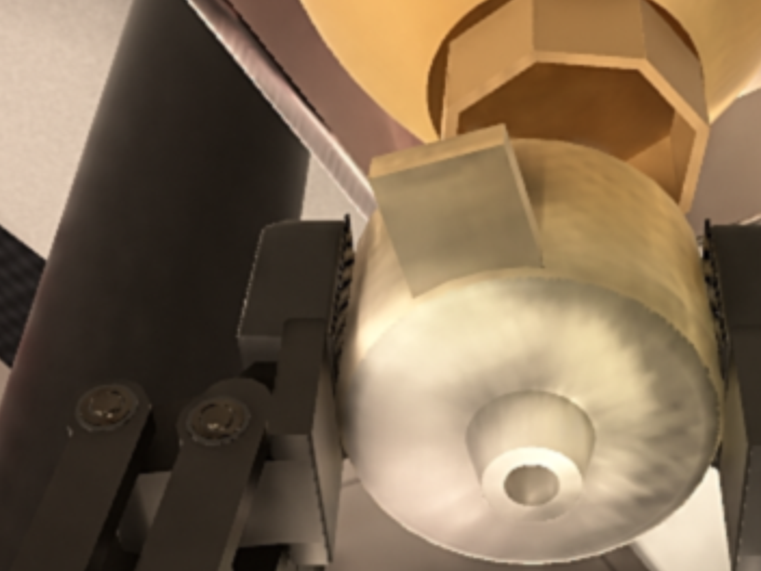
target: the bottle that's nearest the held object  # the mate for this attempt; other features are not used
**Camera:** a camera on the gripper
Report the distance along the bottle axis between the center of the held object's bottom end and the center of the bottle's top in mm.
18.1 mm

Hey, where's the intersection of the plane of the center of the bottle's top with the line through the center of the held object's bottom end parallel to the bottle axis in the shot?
(523, 175)

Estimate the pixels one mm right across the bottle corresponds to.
8.9

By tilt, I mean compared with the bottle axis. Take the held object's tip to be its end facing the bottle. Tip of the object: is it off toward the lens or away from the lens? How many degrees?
Away from the lens, 7.6°

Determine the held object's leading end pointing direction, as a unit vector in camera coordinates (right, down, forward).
[0.05, -0.57, 0.82]

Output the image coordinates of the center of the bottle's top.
(570, 160)

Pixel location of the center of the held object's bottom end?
(525, 284)

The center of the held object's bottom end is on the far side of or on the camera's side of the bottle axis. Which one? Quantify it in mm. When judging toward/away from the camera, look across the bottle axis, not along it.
Far side, 1.9 mm

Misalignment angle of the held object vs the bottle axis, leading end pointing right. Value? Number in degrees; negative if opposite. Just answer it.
-0.9

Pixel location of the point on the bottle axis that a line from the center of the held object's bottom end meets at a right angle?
(576, 270)
